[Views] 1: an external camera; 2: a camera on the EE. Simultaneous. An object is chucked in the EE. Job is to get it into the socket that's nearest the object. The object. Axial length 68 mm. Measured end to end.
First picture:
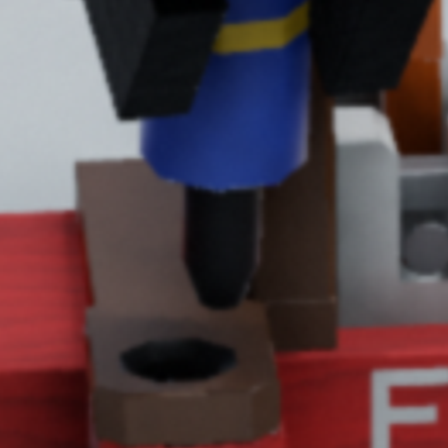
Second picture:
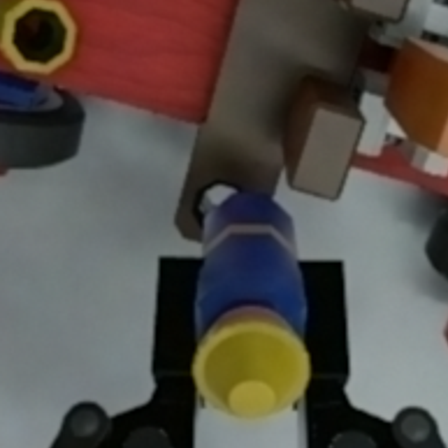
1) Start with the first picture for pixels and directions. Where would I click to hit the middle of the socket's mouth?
(178, 360)
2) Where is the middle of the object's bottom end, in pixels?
(220, 302)
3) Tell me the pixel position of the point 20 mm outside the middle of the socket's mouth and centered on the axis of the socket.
(174, 177)
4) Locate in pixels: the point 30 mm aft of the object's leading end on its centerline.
(225, 31)
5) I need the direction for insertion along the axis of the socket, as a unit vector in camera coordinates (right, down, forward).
[0.02, 0.92, 0.38]
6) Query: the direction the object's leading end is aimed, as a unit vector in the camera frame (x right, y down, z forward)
[-0.02, 0.90, 0.43]
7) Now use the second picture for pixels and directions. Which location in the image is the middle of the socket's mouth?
(221, 208)
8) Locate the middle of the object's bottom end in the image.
(248, 201)
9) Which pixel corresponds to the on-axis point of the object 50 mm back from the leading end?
(250, 327)
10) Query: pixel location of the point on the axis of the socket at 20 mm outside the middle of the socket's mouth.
(216, 243)
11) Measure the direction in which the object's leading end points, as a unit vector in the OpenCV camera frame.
[-0.01, -0.44, 0.90]
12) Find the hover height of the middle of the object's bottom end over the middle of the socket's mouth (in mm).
4.4 mm
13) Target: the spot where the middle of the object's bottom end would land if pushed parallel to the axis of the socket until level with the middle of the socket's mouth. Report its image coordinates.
(248, 194)
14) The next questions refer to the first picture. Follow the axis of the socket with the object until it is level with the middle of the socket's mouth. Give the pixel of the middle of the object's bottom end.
(221, 342)
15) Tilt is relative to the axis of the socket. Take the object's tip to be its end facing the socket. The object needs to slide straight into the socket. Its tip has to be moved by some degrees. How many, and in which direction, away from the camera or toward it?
3 degrees, toward the camera.
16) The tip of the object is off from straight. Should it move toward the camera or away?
toward
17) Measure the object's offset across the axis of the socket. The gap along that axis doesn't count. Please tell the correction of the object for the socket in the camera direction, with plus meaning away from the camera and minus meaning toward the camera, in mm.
-4.9 mm
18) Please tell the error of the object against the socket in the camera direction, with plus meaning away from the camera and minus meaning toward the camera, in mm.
+4.9 mm
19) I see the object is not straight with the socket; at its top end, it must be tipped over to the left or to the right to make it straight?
It must be tipped to the left.
